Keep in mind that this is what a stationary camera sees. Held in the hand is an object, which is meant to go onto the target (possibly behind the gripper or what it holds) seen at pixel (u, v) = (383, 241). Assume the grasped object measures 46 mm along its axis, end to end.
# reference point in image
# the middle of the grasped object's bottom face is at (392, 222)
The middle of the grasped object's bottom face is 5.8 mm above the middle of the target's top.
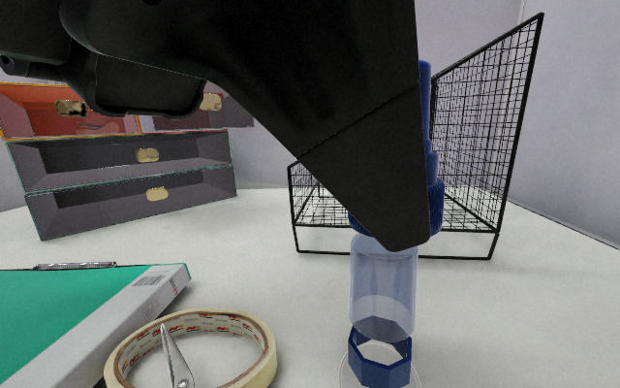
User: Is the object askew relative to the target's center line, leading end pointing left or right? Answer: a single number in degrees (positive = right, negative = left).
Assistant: +1
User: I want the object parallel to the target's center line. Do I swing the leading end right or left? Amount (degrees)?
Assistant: 1° left
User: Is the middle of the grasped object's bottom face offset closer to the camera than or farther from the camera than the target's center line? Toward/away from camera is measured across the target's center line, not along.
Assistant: Farther
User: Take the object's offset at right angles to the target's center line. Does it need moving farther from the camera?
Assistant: No.
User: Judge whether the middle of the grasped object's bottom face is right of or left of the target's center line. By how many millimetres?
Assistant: 3 mm right
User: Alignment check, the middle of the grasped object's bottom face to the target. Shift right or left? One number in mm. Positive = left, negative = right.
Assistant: +3
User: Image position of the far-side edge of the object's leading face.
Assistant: (392, 208)
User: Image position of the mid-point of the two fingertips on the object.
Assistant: (413, 224)
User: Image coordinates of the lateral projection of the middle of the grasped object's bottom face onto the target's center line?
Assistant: (383, 224)
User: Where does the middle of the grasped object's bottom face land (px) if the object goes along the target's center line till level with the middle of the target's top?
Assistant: (391, 238)
